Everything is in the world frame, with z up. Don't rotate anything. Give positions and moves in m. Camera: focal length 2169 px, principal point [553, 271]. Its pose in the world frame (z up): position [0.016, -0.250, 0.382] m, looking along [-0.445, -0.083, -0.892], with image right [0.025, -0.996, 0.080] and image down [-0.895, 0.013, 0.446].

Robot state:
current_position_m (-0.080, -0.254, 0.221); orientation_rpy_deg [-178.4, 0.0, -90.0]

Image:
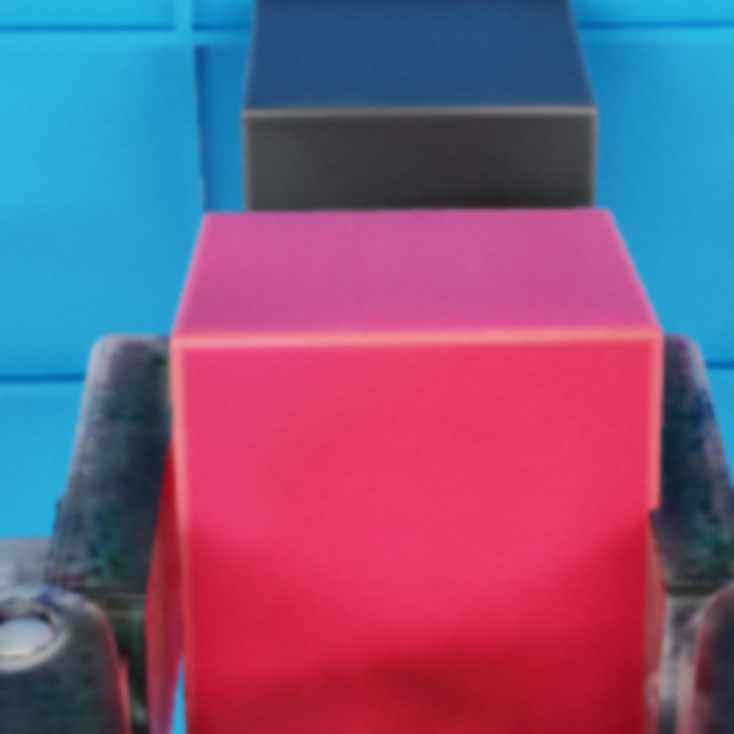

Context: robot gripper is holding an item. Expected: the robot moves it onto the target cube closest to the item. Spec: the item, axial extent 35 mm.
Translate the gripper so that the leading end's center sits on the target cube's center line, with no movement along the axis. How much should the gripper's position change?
(-0.002, -0.002, 0.000)
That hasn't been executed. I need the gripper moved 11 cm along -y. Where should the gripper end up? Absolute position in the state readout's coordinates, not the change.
(-0.080, -0.364, 0.221)
